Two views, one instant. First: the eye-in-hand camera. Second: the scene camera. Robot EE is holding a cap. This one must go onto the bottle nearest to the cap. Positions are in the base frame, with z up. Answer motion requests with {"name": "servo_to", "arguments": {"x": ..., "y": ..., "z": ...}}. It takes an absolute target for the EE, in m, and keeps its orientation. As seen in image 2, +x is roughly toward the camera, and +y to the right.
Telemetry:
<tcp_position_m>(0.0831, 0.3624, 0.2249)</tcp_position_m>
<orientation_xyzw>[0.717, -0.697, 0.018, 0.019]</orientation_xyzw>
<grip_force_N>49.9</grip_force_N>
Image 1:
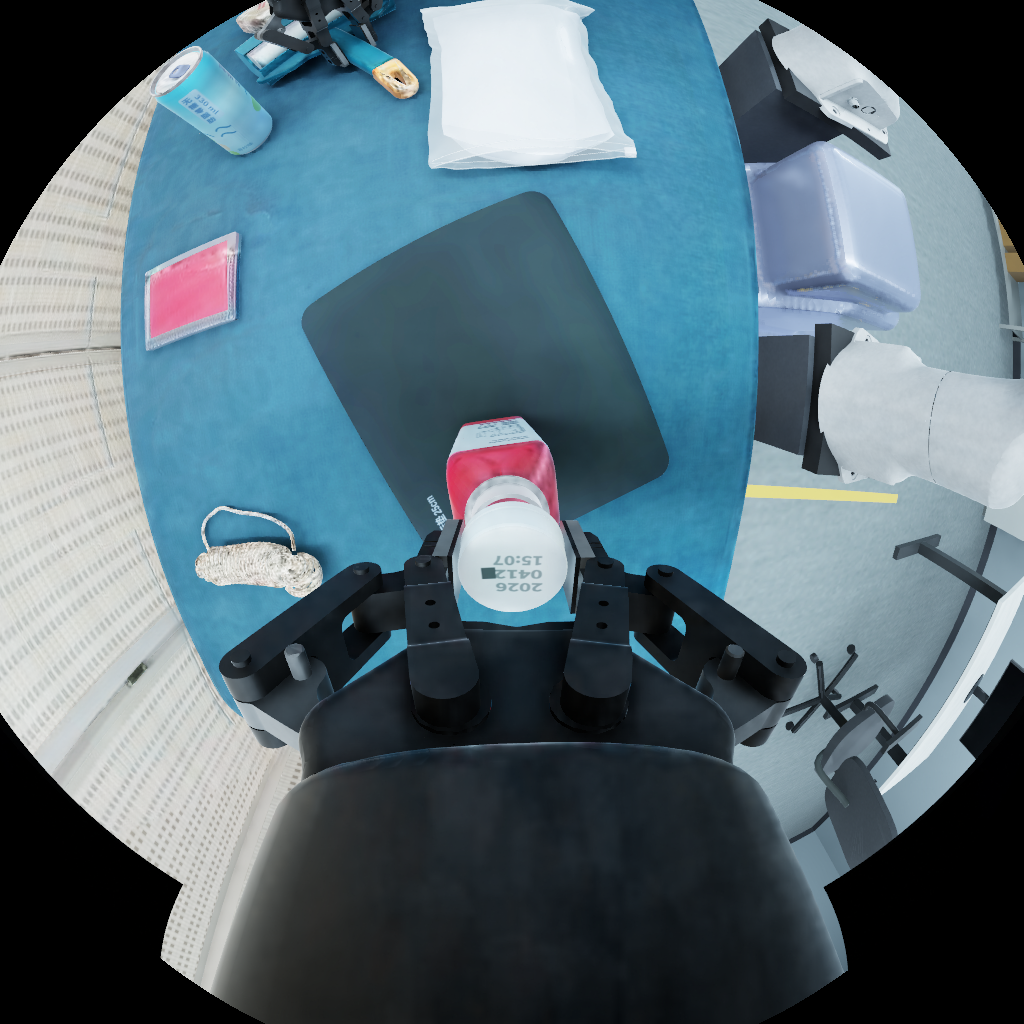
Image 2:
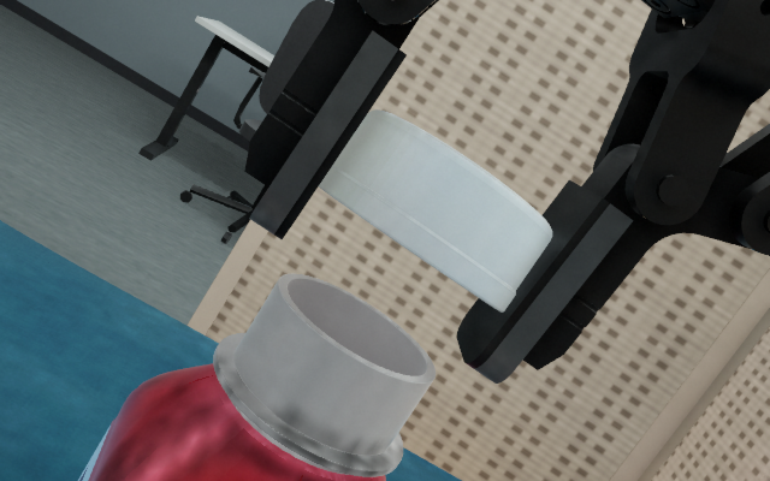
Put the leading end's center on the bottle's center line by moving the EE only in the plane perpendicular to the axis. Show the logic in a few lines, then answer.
Now at (0.0831, 0.3624, 0.2249)
Move by (-0.0004, -0.0001, 0.0000)
x: 0.0831 - 0.0004 = 0.0827
y: 0.3624 - 0.0001 = 0.3623
z: 0.2249 + 0.0000 = 0.2249
=> {"name": "servo_to", "arguments": {"x": 0.0827, "y": 0.3623, "z": 0.2249}}
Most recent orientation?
[0.717, -0.697, 0.018, 0.019]
